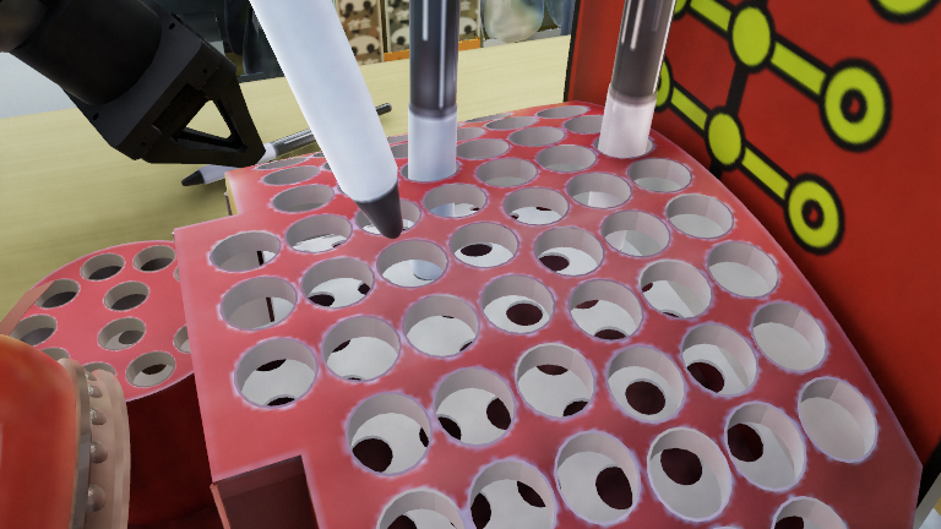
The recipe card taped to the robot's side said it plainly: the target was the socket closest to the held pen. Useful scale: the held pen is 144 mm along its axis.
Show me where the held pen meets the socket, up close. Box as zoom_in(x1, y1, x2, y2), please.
zoom_in(250, 0, 570, 320)
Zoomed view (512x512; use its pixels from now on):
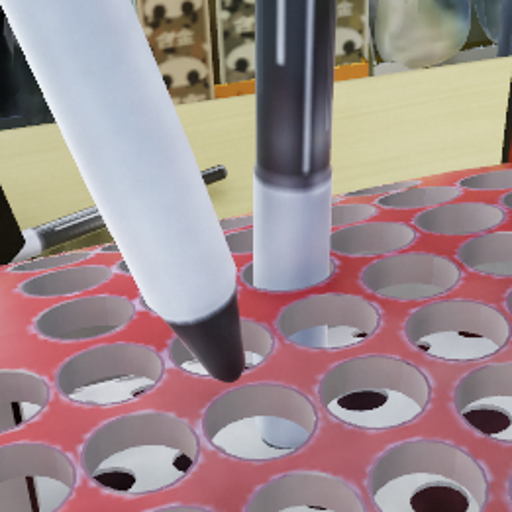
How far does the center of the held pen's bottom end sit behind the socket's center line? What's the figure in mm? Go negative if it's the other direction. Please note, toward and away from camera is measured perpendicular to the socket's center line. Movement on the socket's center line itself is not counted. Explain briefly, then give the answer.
Leading end at [231, 376], socket at [261, 421]
Gap along the axis ≈ 7.9 mm
Pushed straight in, it lands at [235, 428]
Its miss has a component of 5.1 px toward the viewer
Scale that way ≈ 5.62 px/mm
Offset = 5.1 / 5.62 = 0.9 mm
Final answer: -0.9
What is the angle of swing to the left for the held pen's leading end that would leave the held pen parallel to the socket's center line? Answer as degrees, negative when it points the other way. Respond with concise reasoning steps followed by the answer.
Leading end at [231, 376]
30 mm back along its center line: [131, 150]
If it were straight, that would be at [214, 135]
The difference has a component of 83.7 px to the left
At about 10.39 px/mm, that's 83.7 / 10.39 = 8.1 mm
Its tail end leans asin(8.1 / 30) = 16° that way, so its leading end points to the right
Final answer: 16
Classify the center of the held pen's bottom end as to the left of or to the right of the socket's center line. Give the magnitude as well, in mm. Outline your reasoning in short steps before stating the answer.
Leading end at [231, 376], socket at [261, 421]
Gap along the axis ≈ 7.9 mm
Pushed straight in, it lands at [235, 428]
Its miss has a component of 26.4 px to the left
Scale that way ≈ 8.55 px/mm
Offset = 26.4 / 8.55 = 3.1 mm
Final answer: left, 3.1 mm
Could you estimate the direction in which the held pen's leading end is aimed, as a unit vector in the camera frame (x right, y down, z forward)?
[0.26, 0.70, 0.66]
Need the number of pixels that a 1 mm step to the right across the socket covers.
8.5
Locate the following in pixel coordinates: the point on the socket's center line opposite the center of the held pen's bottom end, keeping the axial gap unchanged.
[258, 369]
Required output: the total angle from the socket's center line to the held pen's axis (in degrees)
16 degrees
